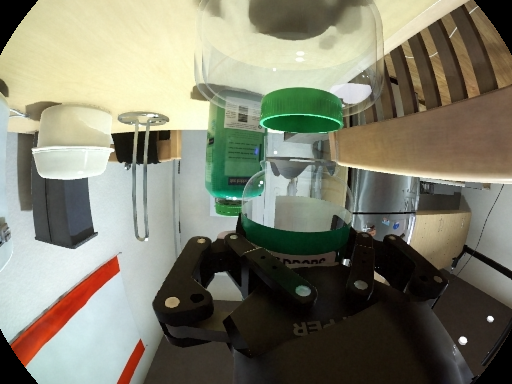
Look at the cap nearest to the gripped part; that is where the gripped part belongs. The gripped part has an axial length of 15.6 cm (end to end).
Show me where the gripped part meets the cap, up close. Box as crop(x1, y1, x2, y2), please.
crop(180, 70, 410, 300)
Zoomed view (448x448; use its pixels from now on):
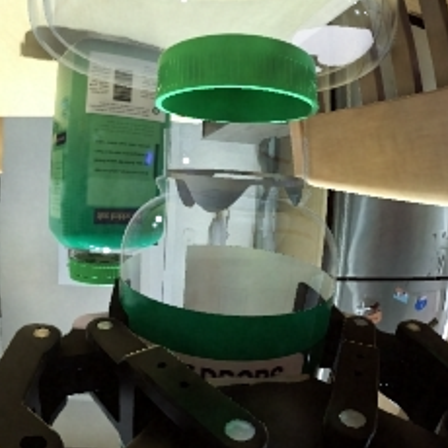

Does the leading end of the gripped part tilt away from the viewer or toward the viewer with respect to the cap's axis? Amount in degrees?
toward, 6°

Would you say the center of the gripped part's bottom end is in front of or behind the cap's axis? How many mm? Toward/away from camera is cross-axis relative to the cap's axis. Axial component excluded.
Hard to tell from this view: somewhere between 7.0 mm in front and 7.0 mm behind. A closer look or another angle would help.
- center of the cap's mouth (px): [236, 106]
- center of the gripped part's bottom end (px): [236, 132]
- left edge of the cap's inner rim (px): [161, 104]
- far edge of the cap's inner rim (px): [236, 120]
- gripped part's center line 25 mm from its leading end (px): [233, 202]
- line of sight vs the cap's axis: 77°
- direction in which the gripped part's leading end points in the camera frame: [0.02, -0.97, -0.23]
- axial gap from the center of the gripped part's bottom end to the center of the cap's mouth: 10.4 mm
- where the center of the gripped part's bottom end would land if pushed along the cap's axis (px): [237, 103]
